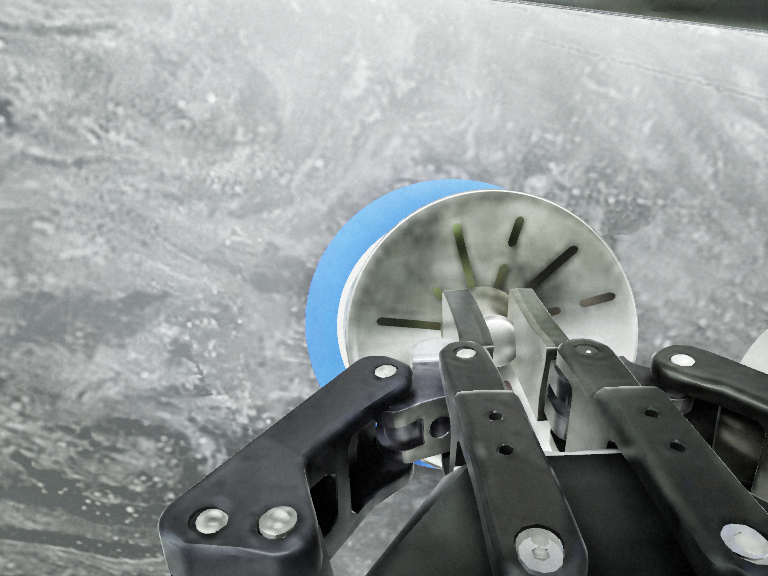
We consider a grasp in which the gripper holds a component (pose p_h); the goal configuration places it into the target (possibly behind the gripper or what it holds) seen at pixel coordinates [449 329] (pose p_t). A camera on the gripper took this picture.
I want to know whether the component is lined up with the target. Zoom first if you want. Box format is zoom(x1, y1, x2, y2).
zoom(260, 136, 700, 576)
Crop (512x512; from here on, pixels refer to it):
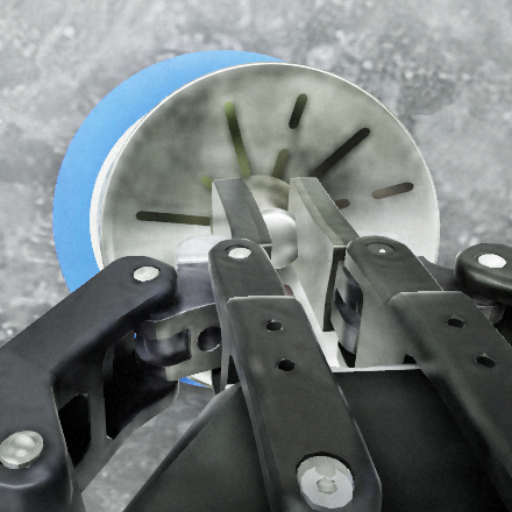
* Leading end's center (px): (257, 223)
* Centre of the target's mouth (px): (220, 224)
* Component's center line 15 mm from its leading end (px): (266, 230)
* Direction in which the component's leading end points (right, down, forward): [0.02, -0.06, 1.00]
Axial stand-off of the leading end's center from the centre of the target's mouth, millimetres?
Hard to tell from nearly end-on: about 2 to 23 mm. A look from the side would settle it.
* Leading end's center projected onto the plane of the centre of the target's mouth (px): (254, 212)
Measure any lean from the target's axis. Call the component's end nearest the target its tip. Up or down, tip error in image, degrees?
Down 4°
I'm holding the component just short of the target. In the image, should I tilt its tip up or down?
Up
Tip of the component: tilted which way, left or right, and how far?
5° to the left
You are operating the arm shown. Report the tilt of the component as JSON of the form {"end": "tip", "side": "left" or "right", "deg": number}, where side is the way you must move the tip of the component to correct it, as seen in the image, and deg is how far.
{"end": "tip", "side": "right", "deg": 5}
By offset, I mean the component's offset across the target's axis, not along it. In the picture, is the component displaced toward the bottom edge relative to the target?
No
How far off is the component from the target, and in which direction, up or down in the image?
4 mm up
